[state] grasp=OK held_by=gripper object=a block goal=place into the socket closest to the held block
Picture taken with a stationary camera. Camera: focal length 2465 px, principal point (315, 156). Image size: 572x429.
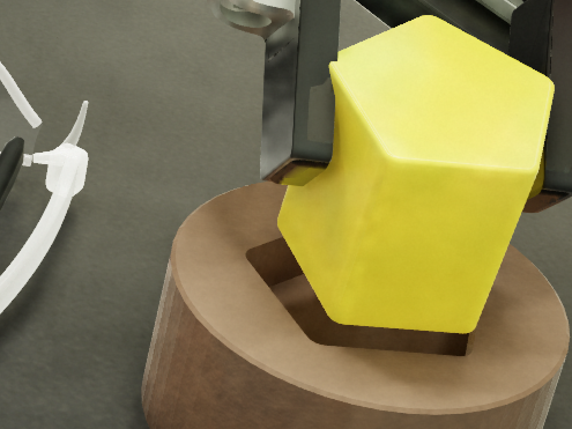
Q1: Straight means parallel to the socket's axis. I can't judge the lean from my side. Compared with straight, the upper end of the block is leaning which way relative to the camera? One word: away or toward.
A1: toward

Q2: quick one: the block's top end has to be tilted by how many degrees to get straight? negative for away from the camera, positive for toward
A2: -12°

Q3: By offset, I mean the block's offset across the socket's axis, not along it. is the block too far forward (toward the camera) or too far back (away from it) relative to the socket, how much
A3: too far forward, 1.8 mm

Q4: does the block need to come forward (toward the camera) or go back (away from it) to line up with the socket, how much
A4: back, 1.8 mm

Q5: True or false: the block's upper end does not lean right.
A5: false

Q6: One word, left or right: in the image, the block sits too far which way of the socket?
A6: right
